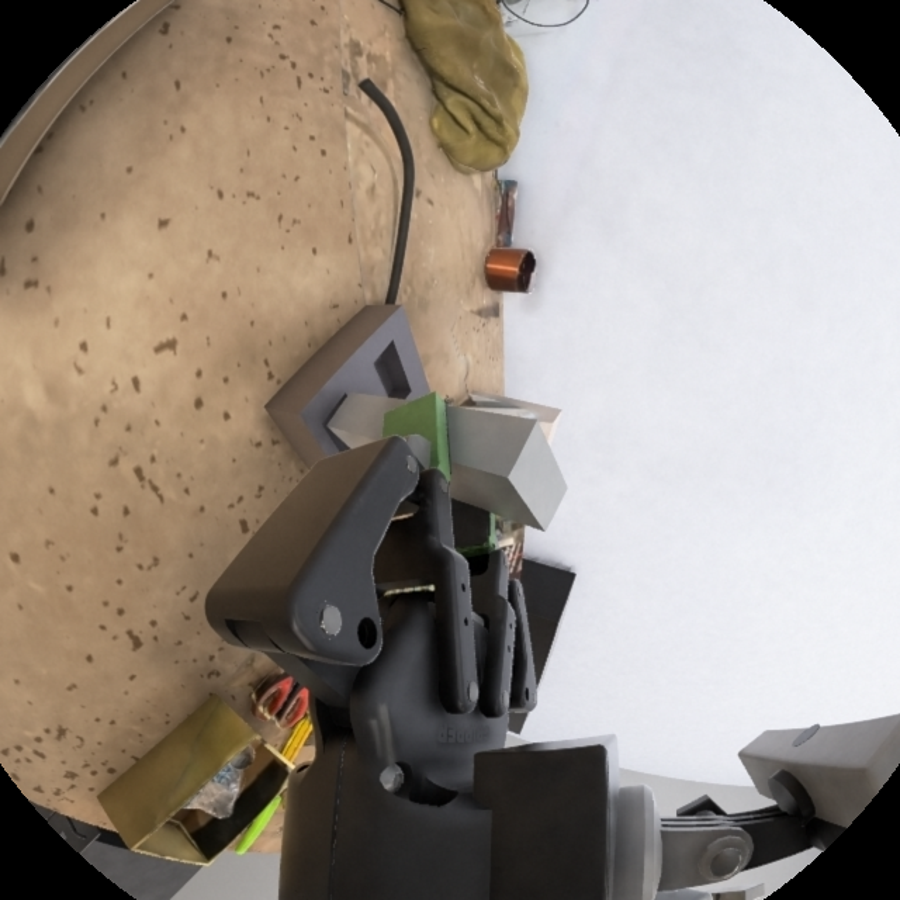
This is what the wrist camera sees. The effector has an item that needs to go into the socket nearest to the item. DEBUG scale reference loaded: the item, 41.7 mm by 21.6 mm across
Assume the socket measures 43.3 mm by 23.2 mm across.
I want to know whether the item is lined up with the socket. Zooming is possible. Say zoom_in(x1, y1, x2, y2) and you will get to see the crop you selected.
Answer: zoom_in(230, 230, 590, 590)
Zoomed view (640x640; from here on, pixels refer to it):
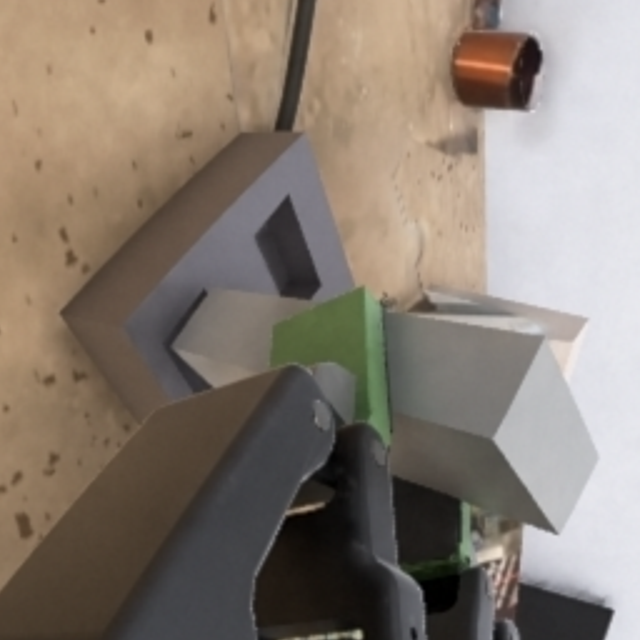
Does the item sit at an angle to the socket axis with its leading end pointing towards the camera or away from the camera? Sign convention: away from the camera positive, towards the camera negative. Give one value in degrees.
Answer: 17
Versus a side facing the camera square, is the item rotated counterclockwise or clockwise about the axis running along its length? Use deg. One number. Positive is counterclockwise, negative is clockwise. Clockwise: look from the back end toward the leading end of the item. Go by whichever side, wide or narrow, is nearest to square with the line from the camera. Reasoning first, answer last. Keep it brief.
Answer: Across its leading end, its midline runs from (212, 387) to (253, 333)
Square to the camera, that would run from (223, 394) to (242, 326)
So it's rolled about 26° clockwise
Final answer: -26
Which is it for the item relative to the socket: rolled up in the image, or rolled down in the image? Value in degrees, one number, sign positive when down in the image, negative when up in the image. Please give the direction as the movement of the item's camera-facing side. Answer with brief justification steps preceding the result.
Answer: Across its leading end, its midline runs from (212, 387) to (253, 333)
Matched to the socket, that would run from (209, 384) to (255, 336)
So it's rolled about 8° down in the image
Final answer: 8
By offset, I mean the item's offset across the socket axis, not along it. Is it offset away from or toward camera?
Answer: Toward
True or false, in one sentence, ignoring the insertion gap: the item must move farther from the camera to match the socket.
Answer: True, it must move farther from the camera.
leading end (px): (232, 360)
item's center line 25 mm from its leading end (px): (282, 373)
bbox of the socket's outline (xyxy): [159, 287, 252, 431]
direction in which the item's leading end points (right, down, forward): [-0.72, -0.19, 0.67]
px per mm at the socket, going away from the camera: 2.0
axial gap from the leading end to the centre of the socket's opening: 11.1 mm
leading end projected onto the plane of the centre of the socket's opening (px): (206, 353)
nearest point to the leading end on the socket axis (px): (236, 369)
